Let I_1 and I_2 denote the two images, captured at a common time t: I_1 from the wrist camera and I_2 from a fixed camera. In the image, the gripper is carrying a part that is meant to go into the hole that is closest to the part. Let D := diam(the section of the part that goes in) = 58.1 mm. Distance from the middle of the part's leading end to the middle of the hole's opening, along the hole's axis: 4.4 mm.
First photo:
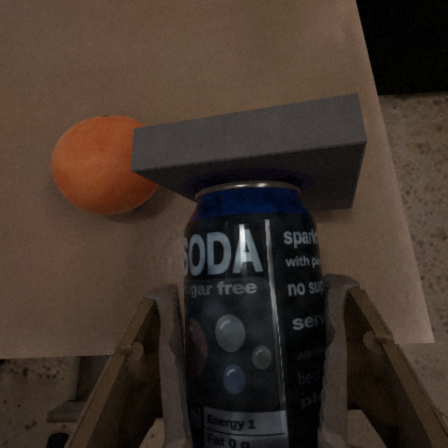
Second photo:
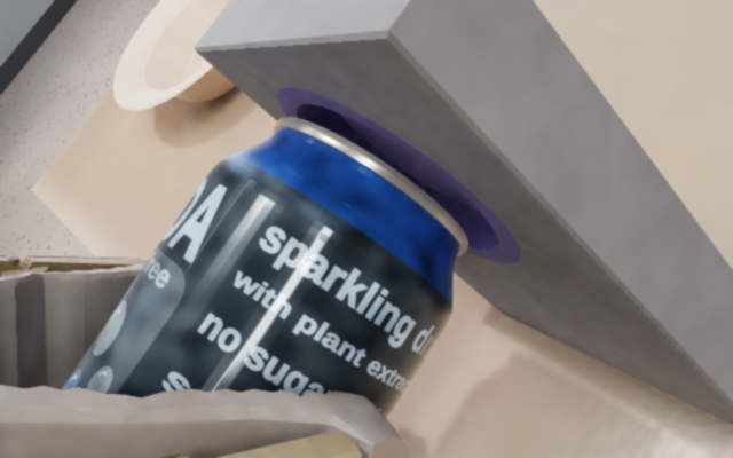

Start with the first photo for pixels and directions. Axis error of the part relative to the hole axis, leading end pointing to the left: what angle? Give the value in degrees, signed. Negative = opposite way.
1
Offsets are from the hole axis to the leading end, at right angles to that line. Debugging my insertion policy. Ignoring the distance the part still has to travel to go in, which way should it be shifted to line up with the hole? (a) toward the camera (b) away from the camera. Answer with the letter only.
b
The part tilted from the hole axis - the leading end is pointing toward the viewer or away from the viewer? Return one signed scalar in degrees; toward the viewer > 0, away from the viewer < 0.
1
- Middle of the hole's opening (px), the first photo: x=247, y=187
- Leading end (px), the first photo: x=247, y=193
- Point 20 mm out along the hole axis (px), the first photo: x=249, y=225
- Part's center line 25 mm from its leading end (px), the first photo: x=250, y=243
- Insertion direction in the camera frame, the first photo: [-0.03, -0.93, 0.37]
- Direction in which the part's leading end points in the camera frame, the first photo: [-0.05, -0.93, 0.36]
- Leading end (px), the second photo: x=373, y=184
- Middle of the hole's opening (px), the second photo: x=395, y=181
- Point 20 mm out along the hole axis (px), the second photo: x=349, y=247
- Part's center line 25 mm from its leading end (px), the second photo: x=315, y=270
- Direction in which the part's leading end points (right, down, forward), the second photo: [0.55, -0.83, 0.13]
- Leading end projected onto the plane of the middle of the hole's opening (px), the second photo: x=383, y=169
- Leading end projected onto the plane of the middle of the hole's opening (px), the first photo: x=247, y=185
